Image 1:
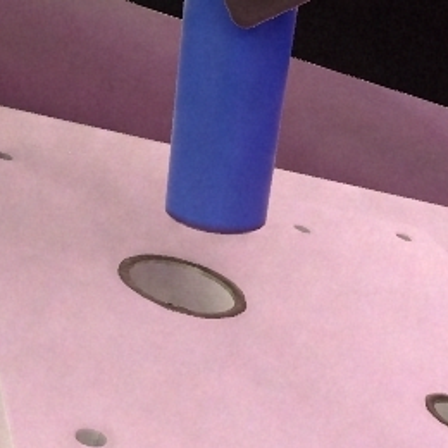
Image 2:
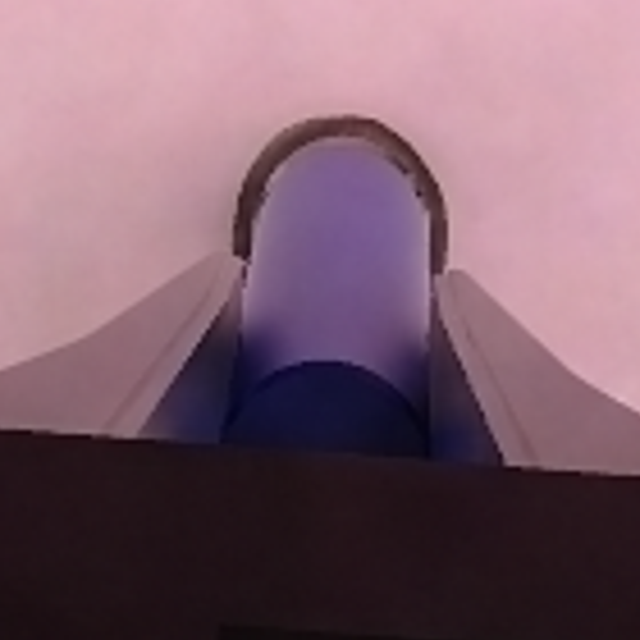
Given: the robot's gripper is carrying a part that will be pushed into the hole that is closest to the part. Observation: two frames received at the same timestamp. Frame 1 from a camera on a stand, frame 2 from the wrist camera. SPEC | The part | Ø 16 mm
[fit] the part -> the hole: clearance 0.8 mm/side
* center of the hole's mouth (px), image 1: x=183, y=285
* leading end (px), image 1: x=215, y=217
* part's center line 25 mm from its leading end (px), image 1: x=235, y=51
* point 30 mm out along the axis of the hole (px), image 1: x=238, y=106
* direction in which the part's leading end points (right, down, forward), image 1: [-0.15, 0.86, 0.49]
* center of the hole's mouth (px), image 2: x=341, y=235
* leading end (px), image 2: x=342, y=237
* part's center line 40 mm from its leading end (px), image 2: x=328, y=433
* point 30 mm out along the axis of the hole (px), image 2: x=340, y=292
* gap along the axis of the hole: 12.6 mm
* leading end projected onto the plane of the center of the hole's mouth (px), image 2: x=342, y=217
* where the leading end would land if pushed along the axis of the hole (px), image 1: x=193, y=288
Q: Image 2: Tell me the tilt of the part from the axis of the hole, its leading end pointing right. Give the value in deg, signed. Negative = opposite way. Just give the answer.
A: 1
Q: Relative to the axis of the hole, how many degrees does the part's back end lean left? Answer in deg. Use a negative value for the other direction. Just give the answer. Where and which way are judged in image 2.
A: 1
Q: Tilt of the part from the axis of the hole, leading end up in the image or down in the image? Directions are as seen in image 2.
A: up
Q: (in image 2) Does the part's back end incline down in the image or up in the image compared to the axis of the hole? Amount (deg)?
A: down, 10 degrees
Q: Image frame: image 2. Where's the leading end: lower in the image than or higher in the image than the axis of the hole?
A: higher
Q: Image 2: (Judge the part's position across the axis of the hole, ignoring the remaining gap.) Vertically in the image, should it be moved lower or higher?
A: Lower
